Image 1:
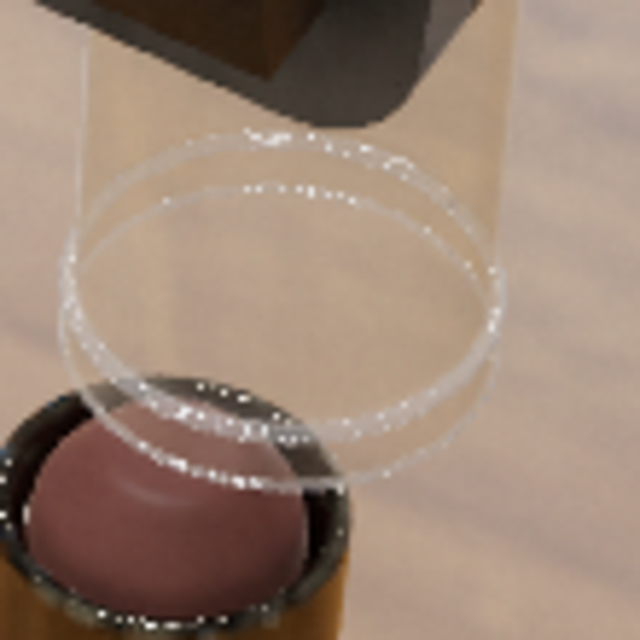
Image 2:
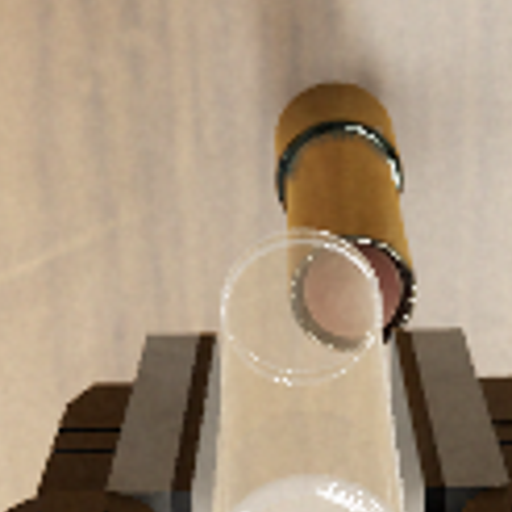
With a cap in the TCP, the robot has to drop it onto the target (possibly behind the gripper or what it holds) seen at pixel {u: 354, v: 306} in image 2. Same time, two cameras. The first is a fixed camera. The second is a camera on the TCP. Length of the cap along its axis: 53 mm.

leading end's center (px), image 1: [279, 338]
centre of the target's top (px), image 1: [175, 447]
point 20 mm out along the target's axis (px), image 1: [210, 87]
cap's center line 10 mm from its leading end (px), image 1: [293, 157]
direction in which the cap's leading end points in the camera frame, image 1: [-0.06, 0.71, 0.71]
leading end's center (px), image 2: [301, 301]
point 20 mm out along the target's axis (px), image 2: [363, 384]
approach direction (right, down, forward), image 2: [-0.01, -0.39, 0.92]
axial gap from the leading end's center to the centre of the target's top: 1.8 mm
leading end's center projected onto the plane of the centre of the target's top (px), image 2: [300, 295]
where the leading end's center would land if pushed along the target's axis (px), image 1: [276, 369]
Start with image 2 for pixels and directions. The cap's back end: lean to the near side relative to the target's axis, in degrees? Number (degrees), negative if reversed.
-1.4
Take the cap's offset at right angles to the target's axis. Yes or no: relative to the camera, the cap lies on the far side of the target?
No
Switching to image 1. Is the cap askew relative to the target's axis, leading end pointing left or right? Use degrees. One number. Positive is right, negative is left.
1.2
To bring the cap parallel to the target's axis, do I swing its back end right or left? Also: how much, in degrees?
1.2° right
